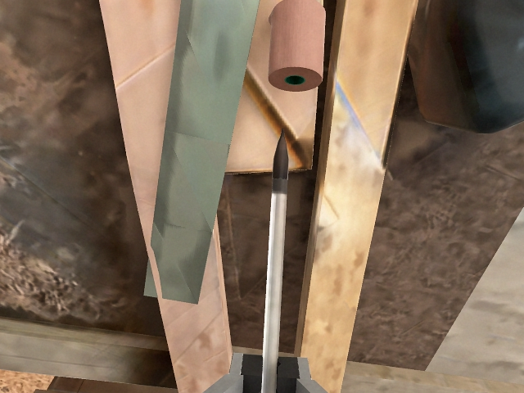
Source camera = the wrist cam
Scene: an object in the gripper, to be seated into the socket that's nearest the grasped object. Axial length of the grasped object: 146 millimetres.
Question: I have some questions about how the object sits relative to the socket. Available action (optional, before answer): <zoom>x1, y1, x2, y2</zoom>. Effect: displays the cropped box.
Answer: <zoom>200, 60, 350, 210</zoom>
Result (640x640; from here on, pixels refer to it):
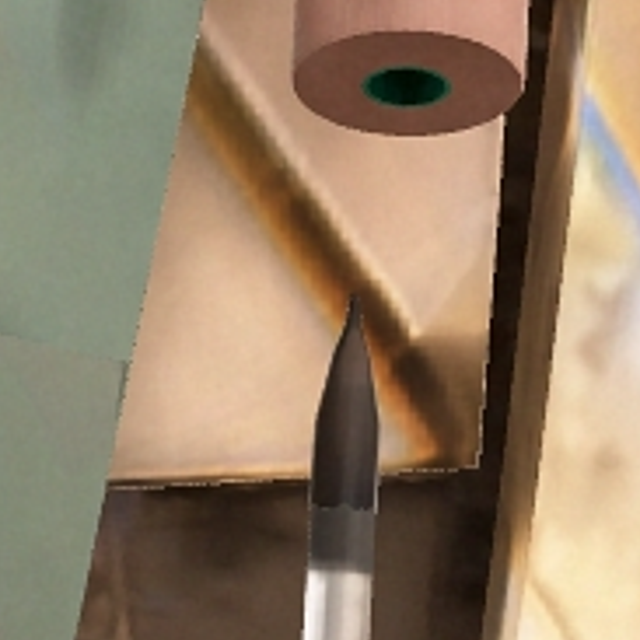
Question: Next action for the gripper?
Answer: Swing the object's back end 3 degrees nearer to the camera, pivoting on its leading end. Move the object 4.5 mm to the right and 3.4 mm nearer to the camera. Then push it straight in.
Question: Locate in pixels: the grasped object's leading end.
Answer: (354,294)
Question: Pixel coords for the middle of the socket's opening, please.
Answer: (406,87)
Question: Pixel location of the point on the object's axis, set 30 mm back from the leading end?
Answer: (340,555)
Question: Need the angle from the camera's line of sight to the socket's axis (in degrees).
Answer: 64 degrees
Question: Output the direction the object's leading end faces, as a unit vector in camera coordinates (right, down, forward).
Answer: [0.06, -1.00, 0.04]
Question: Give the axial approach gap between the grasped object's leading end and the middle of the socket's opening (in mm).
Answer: 23.3 mm
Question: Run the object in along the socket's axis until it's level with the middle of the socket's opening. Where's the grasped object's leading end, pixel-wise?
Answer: (366,99)
